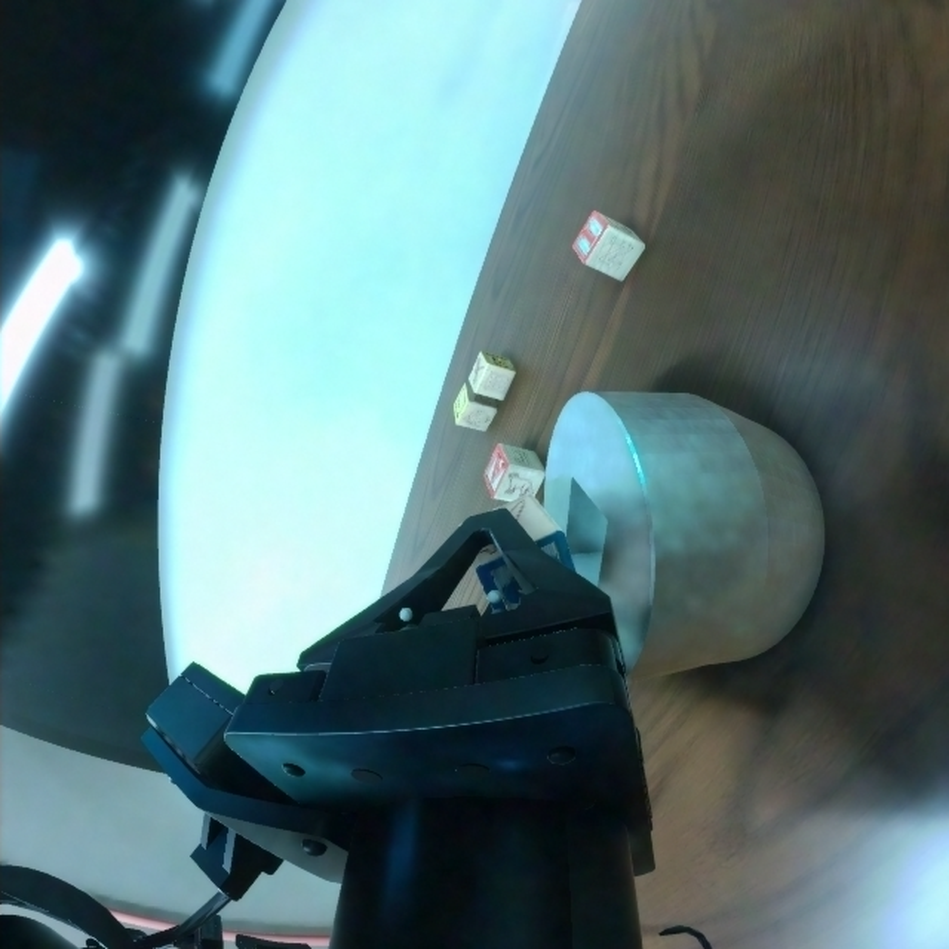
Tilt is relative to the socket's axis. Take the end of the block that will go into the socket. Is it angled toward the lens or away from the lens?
Toward the lens

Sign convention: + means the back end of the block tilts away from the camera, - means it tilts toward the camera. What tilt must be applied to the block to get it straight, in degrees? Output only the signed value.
-7

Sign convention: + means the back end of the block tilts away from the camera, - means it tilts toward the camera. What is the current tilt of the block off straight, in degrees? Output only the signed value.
+7

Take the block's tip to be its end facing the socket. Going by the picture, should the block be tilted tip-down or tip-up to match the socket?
tip-down

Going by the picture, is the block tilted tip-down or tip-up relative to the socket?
tip-up
